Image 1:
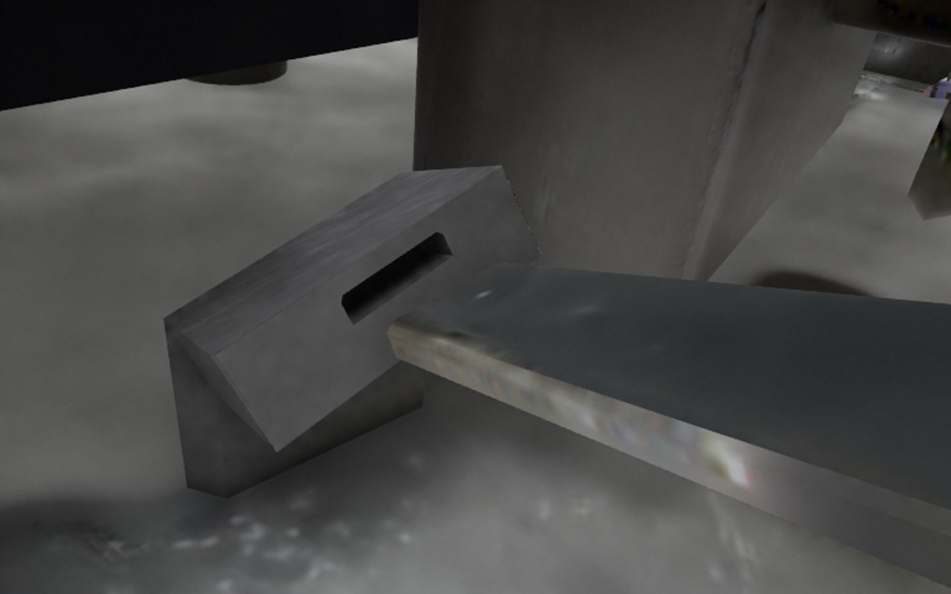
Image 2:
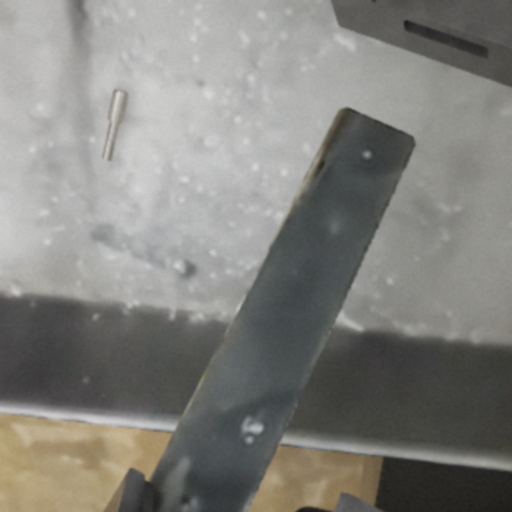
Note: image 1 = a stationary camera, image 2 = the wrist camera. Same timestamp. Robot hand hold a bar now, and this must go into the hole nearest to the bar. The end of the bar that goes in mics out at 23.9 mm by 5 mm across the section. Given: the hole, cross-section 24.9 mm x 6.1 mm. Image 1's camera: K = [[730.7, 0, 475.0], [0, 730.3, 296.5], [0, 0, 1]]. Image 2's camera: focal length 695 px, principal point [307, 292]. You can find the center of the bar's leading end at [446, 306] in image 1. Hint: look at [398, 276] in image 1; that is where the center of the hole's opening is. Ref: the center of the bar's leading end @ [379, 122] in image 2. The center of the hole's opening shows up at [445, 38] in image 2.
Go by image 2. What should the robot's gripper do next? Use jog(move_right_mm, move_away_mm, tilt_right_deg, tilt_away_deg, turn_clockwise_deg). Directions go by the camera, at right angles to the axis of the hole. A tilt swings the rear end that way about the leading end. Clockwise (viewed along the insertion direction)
jog(6.2, -0.3, -1, 1, -7)
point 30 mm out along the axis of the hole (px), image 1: [482, 293]
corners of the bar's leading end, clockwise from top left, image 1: [379, 325], [495, 260], [505, 288], [392, 355]
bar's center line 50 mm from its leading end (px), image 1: [705, 361]
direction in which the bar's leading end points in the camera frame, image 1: [-0.54, -0.10, 0.84]
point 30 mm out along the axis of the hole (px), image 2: [397, 136]
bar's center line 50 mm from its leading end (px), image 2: [299, 288]
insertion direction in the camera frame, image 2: [0.44, -0.90, 0.05]
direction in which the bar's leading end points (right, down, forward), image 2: [0.43, -0.90, 0.07]
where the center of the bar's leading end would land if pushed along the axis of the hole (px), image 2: [424, 29]
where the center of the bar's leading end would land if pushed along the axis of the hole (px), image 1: [369, 287]
